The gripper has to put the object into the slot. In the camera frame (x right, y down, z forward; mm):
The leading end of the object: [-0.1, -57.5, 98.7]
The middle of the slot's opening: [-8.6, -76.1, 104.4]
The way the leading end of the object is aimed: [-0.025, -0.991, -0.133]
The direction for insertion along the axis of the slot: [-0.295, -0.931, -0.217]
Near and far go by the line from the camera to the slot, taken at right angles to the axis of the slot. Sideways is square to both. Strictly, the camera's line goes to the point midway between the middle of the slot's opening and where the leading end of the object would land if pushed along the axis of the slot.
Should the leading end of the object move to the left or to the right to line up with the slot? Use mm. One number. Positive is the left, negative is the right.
+3.8
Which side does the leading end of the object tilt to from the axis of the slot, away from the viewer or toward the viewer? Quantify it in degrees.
7 degrees away
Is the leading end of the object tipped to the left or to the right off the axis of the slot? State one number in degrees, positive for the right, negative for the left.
+15
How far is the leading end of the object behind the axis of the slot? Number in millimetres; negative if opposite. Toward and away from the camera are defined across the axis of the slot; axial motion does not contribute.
-9.6
